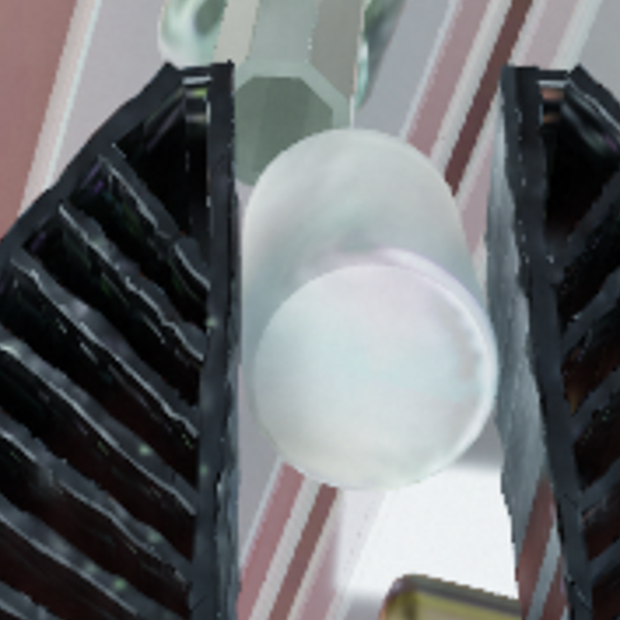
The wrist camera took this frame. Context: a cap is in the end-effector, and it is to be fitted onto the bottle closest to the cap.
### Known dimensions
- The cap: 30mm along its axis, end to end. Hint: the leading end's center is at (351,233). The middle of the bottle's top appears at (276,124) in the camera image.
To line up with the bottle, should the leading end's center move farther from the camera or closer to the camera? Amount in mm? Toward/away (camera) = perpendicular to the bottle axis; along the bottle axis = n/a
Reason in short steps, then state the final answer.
Leading end at (351,233), bottle at (276,124)
Gap along the axis ≈ 8.3 mm
Pushed straight on, it lands at (357,175)
Its miss has a component of 38.6 px farther from the camera
Scale that way ≈ 10.97 px/mm
Offset = 38.6 / 10.97 = 3.5 mm
Final answer: 3.5 mm closer

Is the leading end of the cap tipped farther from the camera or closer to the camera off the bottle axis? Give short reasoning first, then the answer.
If it were straight, the cap would be seen about 33° from end-on
It's seen about 17° from end-on
Its tail end leans 33 - 17 = 16° closer to the camera, so its leading end points farther from the camera
Final answer: farther

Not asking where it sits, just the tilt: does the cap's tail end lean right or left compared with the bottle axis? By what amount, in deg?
3 degrees right

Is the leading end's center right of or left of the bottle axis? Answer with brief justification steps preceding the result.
Leading end at (351,233), bottle at (276,124)
Gap along the axis ≈ 8.3 mm
Pushed straight on, it lands at (357,175)
Its miss has a component of 87.1 px right
Scale that way ≈ 12.8 px/mm
Offset = 87.1 / 12.8 = 6.8 mm
Final answer: right

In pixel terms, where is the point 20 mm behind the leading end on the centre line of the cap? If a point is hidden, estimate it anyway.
(363,322)

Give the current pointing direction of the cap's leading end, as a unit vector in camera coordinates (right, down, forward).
[0.01, -0.21, 0.98]

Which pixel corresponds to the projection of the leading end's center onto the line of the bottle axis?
(266,180)
